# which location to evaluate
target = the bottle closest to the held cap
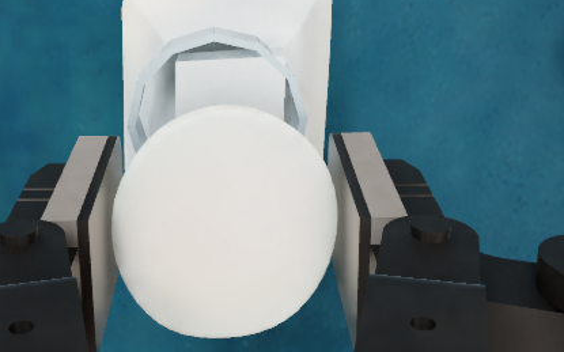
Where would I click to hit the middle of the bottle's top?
[218, 122]
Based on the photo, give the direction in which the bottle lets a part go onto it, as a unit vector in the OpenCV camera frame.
[-0.02, -0.17, 0.99]
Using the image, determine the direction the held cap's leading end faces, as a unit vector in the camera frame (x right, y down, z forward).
[0.00, -0.03, 1.00]
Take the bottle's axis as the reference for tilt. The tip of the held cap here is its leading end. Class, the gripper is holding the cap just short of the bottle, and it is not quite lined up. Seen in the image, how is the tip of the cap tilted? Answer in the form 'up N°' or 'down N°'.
down 7.7°
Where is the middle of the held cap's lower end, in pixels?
[223, 213]
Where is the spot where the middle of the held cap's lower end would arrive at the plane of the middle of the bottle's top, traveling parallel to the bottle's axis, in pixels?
[222, 195]
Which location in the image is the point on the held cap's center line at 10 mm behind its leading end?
[224, 224]
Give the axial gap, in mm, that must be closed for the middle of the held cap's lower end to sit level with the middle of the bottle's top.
Unclear when looking along the axis: roughly 0 to 15 mm. A side view would settle it.
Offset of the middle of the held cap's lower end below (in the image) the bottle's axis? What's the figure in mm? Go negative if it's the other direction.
+14
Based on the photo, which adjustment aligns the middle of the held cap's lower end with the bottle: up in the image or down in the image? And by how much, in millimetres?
14 mm up
